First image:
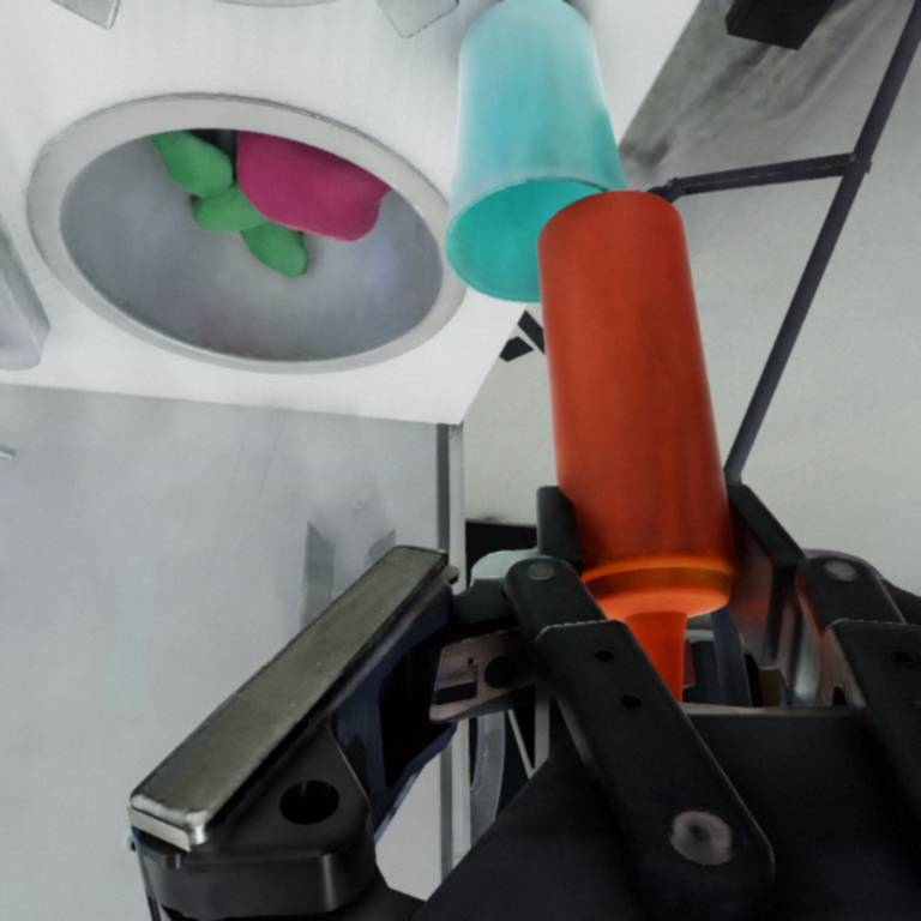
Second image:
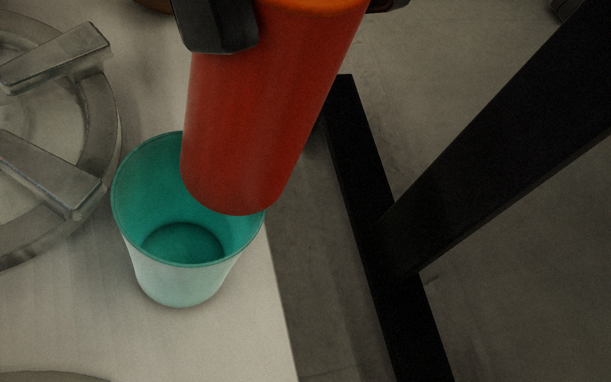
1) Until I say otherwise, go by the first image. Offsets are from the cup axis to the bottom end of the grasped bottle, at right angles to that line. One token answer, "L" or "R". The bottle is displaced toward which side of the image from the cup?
R
